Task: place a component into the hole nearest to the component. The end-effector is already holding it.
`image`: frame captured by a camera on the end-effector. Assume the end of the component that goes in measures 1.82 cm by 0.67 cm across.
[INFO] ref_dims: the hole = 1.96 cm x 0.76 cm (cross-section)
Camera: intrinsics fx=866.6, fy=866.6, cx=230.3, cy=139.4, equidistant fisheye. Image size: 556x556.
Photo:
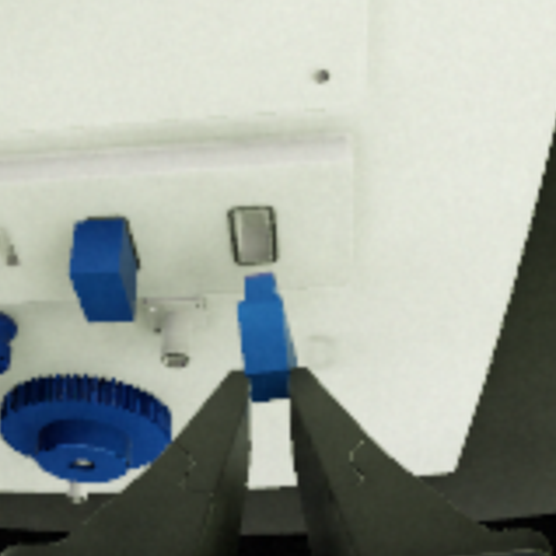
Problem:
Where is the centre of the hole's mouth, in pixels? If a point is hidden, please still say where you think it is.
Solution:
(253, 236)

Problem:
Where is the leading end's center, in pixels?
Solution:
(266, 302)

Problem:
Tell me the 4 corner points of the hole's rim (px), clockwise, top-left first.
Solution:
(235, 212), (266, 210), (270, 259), (241, 261)

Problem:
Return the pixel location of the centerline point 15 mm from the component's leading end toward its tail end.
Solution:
(268, 349)

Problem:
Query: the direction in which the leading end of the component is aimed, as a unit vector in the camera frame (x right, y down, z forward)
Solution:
[0.00, -0.54, 0.84]

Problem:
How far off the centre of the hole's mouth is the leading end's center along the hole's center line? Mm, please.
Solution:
22 mm

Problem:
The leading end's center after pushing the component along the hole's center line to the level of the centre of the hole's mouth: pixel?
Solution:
(263, 229)

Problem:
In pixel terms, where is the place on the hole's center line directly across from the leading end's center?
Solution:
(256, 308)

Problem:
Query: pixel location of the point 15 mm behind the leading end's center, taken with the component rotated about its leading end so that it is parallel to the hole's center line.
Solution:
(269, 357)

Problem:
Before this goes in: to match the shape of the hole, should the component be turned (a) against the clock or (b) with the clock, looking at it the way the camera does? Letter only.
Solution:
b

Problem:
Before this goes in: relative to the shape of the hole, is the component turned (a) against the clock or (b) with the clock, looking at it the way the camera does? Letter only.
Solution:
a

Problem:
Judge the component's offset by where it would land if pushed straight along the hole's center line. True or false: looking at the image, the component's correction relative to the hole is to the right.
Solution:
False

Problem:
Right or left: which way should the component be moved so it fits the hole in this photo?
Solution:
left

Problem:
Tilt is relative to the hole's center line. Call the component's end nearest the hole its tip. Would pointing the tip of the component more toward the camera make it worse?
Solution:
No

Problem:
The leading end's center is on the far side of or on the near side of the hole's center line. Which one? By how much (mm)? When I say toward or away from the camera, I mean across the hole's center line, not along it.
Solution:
3 mm to the near side

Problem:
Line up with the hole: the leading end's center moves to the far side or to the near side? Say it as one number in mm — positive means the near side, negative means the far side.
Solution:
-3
